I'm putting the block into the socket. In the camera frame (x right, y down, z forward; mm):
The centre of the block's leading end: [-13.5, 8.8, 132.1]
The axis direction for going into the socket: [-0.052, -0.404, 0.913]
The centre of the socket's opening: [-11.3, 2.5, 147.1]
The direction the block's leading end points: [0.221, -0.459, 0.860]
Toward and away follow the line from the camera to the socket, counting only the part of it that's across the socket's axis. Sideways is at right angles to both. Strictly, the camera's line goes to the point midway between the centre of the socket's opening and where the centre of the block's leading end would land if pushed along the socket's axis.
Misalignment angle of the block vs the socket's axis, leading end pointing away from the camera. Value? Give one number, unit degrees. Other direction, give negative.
-6
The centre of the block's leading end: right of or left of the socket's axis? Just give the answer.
left
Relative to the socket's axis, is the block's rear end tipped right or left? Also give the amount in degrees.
left, 15°
